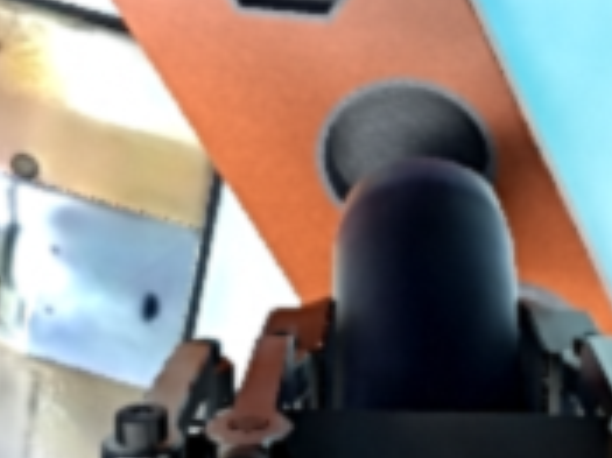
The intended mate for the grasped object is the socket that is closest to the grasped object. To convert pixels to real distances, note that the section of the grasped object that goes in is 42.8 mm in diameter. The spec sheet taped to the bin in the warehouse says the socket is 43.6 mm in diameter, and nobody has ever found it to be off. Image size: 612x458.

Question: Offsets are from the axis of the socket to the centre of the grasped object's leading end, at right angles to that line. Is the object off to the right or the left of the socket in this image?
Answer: The right

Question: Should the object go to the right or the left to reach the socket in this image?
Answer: The left

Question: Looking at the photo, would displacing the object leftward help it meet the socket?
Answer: Yes

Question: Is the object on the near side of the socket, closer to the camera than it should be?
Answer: No

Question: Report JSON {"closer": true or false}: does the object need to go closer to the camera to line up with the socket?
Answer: {"closer": true}

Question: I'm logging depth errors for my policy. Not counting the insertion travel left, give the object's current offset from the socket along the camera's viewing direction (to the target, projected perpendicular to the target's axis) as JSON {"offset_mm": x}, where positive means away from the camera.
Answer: {"offset_mm": 9}

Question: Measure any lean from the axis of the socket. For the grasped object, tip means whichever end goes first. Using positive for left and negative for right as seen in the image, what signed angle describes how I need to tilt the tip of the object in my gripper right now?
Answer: -8°

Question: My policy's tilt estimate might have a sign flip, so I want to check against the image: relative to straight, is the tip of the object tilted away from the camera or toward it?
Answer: The tip is tilted toward the camera.

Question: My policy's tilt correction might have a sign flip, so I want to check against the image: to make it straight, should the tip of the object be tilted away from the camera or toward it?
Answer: The tip should be tilted away from the camera.

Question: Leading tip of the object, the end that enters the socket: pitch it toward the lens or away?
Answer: Away
